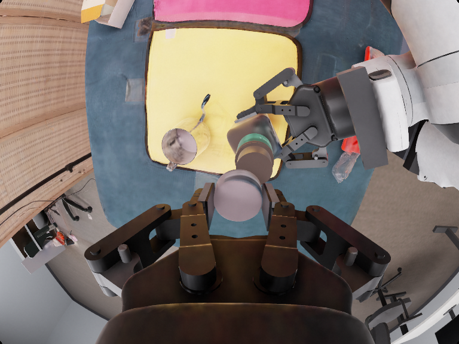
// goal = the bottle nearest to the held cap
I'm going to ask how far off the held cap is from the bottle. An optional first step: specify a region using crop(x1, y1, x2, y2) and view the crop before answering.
crop(200, 130, 330, 260)
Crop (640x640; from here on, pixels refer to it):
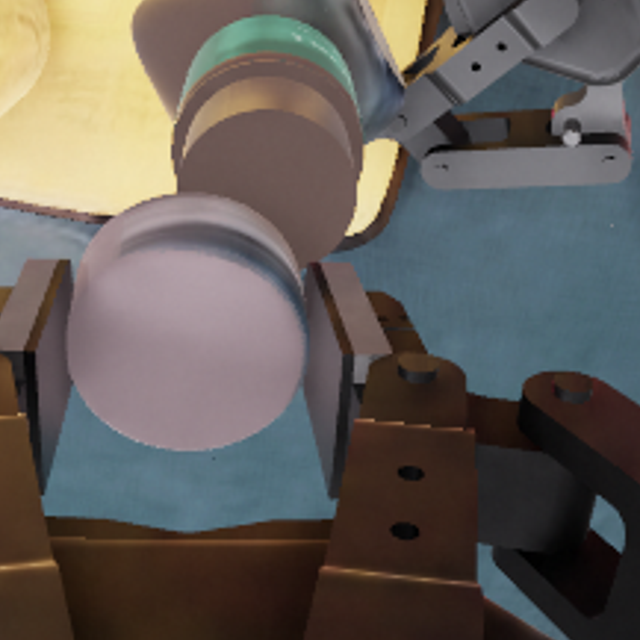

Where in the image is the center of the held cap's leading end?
[188, 295]

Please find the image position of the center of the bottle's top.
[266, 196]

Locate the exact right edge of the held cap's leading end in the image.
[300, 305]

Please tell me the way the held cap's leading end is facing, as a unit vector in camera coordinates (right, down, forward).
[0.05, -0.40, 0.91]

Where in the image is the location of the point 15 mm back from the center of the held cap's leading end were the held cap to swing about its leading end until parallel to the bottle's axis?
[179, 341]

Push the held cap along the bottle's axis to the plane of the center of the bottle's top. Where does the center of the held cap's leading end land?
[192, 273]

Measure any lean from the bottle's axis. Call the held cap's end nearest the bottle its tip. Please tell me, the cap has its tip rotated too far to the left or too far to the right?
Too far to the left.

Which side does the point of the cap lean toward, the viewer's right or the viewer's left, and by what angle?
The viewer's left, 5°

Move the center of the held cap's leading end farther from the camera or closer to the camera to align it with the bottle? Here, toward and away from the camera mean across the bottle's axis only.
closer

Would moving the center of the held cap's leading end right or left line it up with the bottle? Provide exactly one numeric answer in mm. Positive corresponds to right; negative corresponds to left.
11.2

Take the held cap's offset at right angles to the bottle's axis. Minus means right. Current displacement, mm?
11.2 mm
